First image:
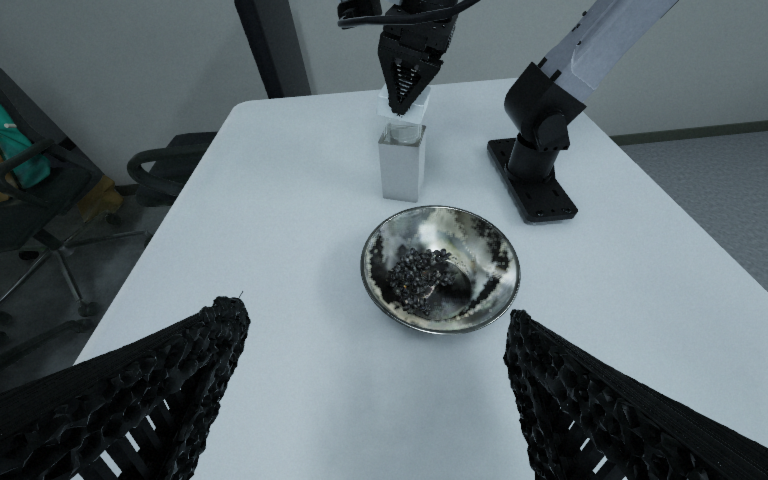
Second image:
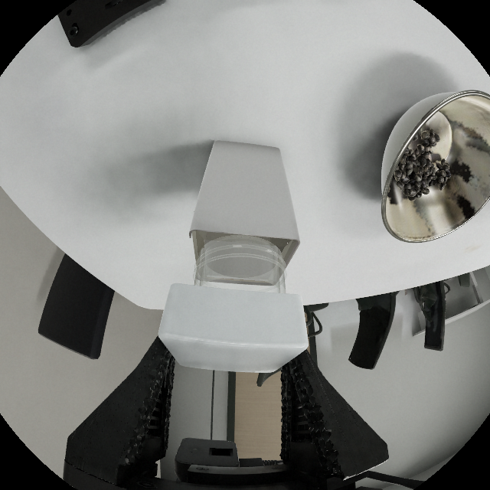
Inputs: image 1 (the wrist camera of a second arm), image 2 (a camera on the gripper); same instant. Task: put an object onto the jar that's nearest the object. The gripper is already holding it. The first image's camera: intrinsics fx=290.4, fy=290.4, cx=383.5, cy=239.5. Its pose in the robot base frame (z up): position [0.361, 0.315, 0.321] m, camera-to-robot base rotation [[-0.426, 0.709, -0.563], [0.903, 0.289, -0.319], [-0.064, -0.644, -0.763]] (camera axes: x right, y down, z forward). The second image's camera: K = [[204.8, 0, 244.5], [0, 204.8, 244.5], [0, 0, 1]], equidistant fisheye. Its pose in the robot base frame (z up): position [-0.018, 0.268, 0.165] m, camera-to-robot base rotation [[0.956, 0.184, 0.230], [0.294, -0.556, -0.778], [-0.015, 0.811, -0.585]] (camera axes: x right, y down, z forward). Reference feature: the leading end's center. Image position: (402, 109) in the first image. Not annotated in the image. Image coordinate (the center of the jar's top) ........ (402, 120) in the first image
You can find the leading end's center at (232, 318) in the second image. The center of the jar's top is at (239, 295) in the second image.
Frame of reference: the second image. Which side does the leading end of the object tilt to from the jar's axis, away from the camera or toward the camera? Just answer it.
Away
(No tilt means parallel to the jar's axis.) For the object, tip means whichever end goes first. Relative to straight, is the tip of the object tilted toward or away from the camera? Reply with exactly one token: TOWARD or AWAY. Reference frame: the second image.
AWAY
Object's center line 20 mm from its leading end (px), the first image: (404, 94)
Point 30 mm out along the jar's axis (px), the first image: (402, 97)
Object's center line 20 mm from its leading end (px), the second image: (230, 353)
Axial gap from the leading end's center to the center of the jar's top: 13.5 mm
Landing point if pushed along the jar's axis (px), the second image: (233, 295)
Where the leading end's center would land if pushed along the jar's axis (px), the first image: (402, 118)
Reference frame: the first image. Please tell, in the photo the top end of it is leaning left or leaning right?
right
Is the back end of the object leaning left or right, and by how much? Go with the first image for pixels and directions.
Right, 9°
